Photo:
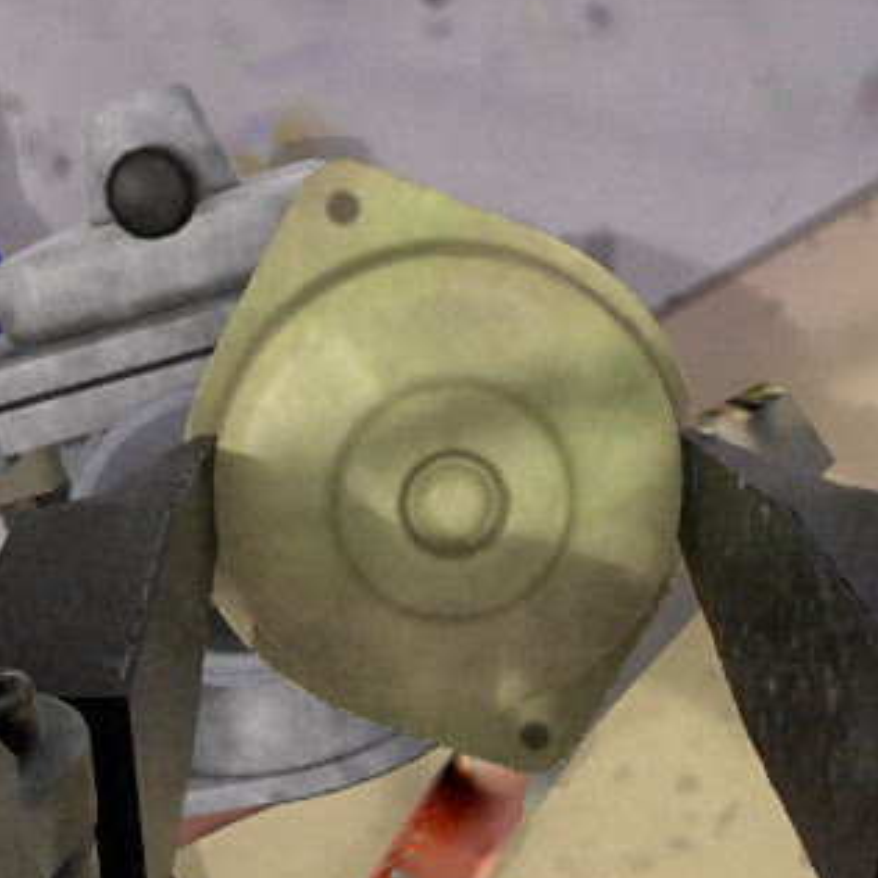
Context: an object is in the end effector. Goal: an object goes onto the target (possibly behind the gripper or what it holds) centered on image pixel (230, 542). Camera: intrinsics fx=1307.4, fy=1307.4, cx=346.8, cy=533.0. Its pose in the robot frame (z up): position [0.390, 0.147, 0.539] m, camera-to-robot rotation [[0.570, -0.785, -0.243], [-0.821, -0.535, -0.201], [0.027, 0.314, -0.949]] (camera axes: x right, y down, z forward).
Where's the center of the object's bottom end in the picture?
(442, 482)
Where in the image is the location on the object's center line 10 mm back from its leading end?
(452, 501)
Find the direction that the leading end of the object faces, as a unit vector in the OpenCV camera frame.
[-0.02, -0.22, 0.98]
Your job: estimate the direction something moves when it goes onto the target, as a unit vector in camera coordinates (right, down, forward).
[-0.03, -0.31, 0.95]
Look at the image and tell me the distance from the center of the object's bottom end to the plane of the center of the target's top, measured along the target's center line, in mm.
5.9 mm
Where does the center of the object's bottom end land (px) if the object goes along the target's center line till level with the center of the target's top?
(437, 466)
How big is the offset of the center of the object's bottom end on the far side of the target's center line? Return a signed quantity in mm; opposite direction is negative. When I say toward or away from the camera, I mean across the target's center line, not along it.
-7.1
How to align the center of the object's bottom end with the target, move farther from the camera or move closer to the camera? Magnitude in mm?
Farther, 7.1 mm
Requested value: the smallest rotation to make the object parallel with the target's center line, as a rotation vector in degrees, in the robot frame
[4, -5, 0]
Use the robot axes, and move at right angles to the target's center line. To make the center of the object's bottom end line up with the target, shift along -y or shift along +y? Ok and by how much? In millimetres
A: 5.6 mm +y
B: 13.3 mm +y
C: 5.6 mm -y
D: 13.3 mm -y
B
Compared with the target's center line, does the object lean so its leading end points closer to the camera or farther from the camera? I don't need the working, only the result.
Farther
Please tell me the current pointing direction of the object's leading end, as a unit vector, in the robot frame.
[-0.08, -0.06, -0.99]
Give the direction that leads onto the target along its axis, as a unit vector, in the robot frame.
[0.00, 0.00, -1.00]
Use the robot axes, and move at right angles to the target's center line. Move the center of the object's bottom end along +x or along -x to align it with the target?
-x
